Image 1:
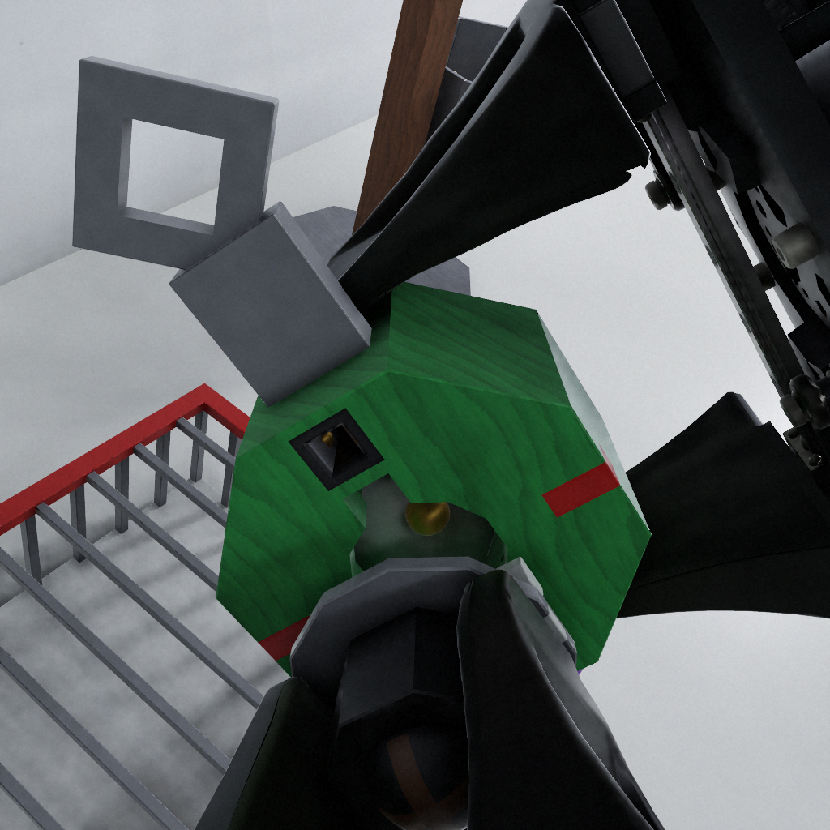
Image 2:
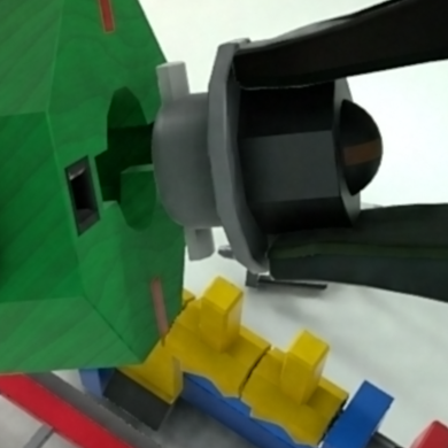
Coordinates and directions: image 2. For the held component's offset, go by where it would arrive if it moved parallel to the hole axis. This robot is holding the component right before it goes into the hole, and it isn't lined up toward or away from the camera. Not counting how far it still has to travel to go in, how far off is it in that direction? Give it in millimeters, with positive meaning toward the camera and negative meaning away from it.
-5.0 mm
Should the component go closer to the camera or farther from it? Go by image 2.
Closer
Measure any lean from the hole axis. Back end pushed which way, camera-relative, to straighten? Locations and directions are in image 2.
Away from the camera.
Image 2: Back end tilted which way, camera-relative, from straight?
Toward the camera.
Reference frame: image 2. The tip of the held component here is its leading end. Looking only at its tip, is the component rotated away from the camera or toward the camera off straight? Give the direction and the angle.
Away from the camera, 4°
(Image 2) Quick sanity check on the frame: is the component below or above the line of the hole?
Below
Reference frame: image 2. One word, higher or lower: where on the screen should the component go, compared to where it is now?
higher
